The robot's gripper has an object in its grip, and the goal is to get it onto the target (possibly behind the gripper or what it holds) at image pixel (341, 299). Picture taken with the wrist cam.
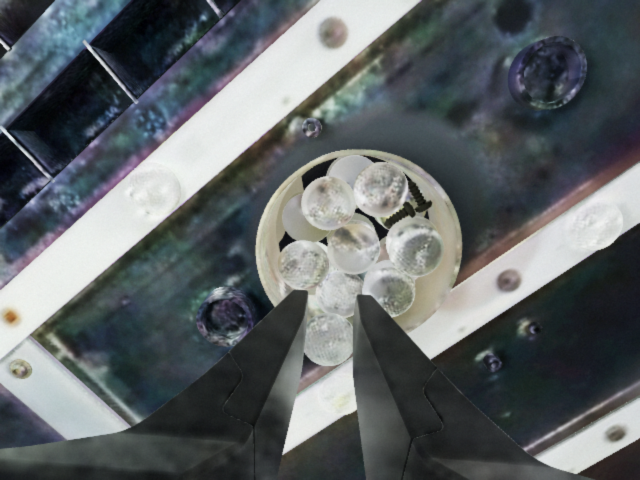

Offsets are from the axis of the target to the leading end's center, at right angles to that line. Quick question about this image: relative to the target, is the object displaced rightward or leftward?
It's displaced leftward.
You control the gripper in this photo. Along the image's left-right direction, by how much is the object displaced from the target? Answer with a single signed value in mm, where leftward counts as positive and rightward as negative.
+4.7 mm
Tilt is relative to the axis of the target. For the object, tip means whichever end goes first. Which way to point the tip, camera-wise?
Toward the camera.
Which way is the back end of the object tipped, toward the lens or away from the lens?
Toward the lens
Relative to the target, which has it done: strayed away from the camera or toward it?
away
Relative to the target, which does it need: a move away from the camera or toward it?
toward
